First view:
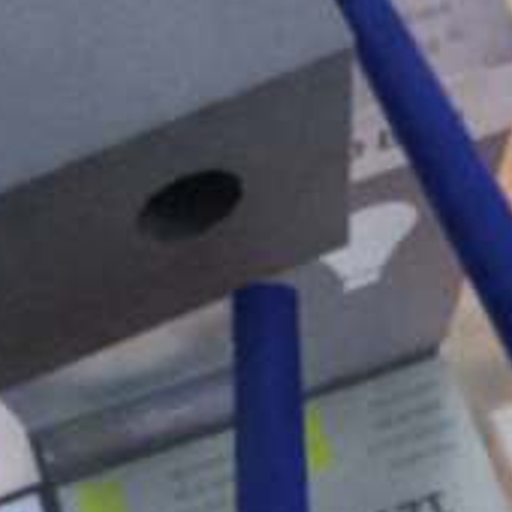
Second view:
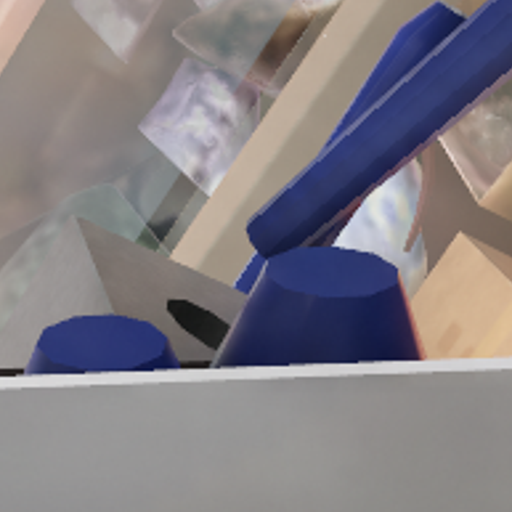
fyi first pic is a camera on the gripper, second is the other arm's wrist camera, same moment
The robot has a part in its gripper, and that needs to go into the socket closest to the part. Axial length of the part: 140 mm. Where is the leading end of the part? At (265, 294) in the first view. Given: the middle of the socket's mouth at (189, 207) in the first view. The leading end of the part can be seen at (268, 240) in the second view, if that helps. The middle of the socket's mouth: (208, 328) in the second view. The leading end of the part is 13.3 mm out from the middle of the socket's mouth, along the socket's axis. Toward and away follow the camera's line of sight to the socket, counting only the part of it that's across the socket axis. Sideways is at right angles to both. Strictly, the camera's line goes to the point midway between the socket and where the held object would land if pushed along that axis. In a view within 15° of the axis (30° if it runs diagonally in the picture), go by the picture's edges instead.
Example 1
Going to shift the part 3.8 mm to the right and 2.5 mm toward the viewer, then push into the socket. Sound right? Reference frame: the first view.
Not yet. That move goes the wrong way. Tilt the part's tail end 21.9 degrees to the right and 2.3 degrees toward the viewer, pivoting on its leading end. Move the part 3.8 mm to the left and 2.5 mm toward the viewer. Then guide it straight in.
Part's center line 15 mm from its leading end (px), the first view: (269, 417)
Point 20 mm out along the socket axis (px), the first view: (255, 349)
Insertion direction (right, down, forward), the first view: [-0.39, -0.87, 0.29]
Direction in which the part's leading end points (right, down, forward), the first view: [-0.03, -0.98, 0.21]
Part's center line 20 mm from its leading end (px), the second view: (374, 148)
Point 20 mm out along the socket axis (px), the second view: (291, 205)
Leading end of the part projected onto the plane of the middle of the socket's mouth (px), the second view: (214, 320)
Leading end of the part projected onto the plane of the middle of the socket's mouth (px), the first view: (222, 203)
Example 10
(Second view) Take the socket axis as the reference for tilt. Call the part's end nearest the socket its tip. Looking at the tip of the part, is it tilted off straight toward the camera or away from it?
Away
